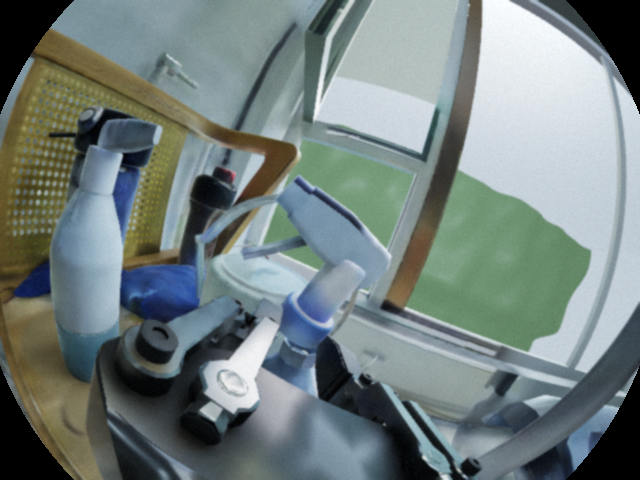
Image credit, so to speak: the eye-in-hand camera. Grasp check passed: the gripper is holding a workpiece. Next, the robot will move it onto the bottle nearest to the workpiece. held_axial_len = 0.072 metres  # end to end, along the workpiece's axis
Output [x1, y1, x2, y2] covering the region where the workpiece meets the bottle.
[160, 190, 420, 450]
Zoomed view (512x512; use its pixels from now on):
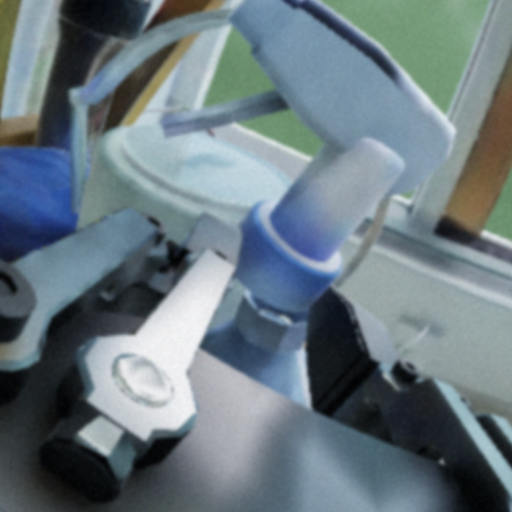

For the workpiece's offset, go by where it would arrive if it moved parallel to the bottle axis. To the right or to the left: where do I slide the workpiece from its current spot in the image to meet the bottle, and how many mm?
To the right, 7.3 mm

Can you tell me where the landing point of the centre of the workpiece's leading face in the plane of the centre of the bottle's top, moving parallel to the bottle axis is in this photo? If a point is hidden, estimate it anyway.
x=252, y=313

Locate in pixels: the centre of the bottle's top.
x=281, y=302

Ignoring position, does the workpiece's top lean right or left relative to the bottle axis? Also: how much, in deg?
15.5° right

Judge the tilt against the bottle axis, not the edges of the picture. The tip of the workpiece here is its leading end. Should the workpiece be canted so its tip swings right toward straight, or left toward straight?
Right

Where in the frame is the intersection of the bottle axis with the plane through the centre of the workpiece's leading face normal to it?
x=298, y=262

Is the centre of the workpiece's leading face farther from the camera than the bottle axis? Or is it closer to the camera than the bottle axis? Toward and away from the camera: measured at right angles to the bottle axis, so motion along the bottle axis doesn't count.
closer

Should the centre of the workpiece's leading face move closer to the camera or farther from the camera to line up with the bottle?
farther

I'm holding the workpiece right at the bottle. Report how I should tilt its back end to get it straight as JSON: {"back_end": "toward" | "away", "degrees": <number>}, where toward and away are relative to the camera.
{"back_end": "away", "degrees": 2.2}

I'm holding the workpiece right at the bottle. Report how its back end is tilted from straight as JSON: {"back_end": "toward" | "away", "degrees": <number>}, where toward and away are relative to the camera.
{"back_end": "toward", "degrees": 2.2}

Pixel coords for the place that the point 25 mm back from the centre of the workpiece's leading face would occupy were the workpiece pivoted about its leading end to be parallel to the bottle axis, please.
x=299, y=200

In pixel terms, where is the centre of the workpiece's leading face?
x=269, y=271

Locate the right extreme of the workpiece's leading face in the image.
x=312, y=301

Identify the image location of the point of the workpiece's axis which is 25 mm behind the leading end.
x=319, y=212

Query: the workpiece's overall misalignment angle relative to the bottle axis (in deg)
15.7
